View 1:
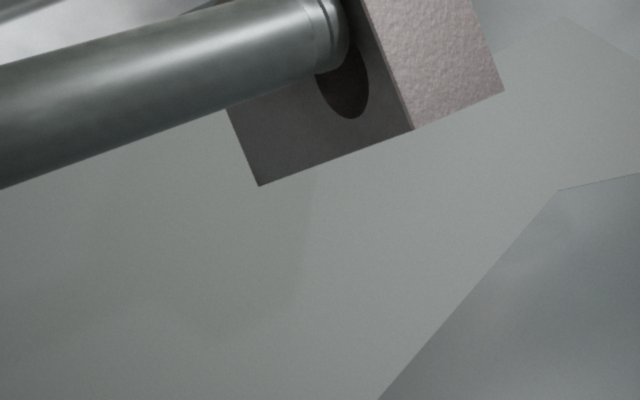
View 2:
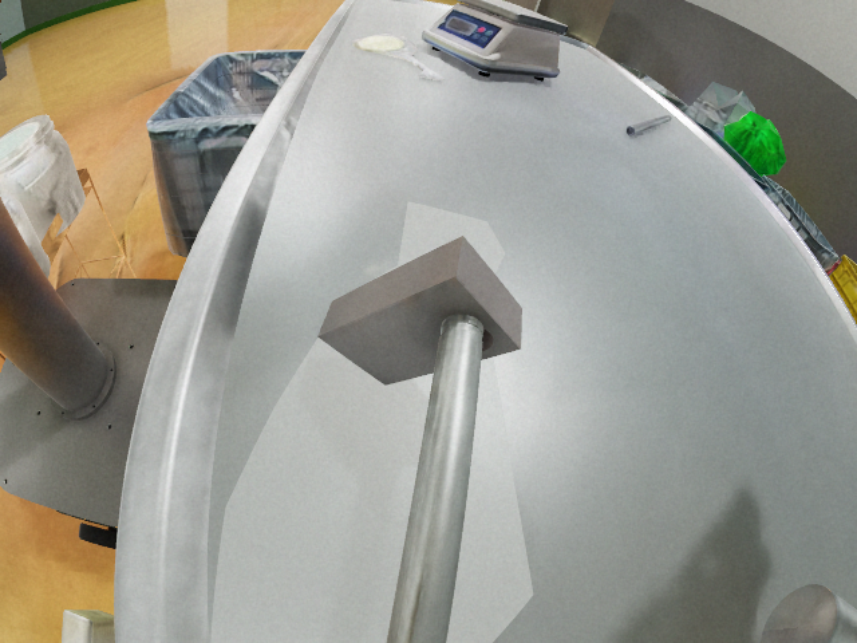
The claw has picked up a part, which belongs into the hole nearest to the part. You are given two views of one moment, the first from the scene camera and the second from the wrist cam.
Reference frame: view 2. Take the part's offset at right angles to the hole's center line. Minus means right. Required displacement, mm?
-4.5 mm

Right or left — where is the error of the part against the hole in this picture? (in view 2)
Left

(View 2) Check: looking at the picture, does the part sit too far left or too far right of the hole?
Too far left

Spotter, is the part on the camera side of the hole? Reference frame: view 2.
Yes
